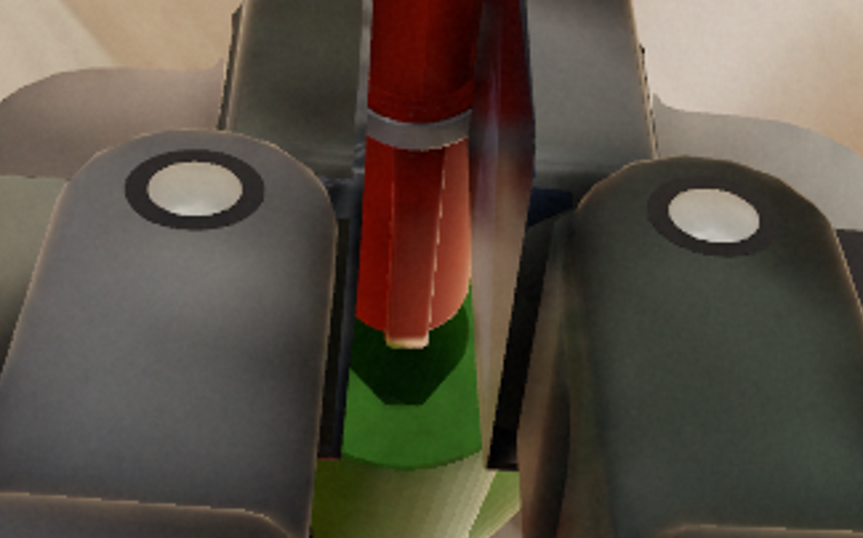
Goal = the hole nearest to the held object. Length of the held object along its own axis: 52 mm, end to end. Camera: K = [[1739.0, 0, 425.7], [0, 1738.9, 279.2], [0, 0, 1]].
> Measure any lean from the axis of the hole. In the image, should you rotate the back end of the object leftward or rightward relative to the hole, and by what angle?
Rightward, 5°

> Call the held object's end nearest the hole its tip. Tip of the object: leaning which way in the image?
Right

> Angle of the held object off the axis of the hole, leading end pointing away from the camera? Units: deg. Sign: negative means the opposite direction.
1

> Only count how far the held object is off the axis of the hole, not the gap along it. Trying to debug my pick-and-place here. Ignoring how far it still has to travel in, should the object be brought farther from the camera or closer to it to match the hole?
Farther

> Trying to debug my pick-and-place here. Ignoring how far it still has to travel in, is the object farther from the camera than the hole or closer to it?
Closer

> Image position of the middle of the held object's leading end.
[403, 285]

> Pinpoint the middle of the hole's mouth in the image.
[400, 333]

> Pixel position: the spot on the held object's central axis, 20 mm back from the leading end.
[411, 164]

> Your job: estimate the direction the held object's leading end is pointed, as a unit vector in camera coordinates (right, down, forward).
[-0.04, 0.46, 0.89]

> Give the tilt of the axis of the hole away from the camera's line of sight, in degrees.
26°

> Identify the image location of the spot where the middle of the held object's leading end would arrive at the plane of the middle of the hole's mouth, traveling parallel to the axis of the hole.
[381, 373]

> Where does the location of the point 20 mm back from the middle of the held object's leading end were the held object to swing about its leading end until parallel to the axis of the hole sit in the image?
[433, 165]
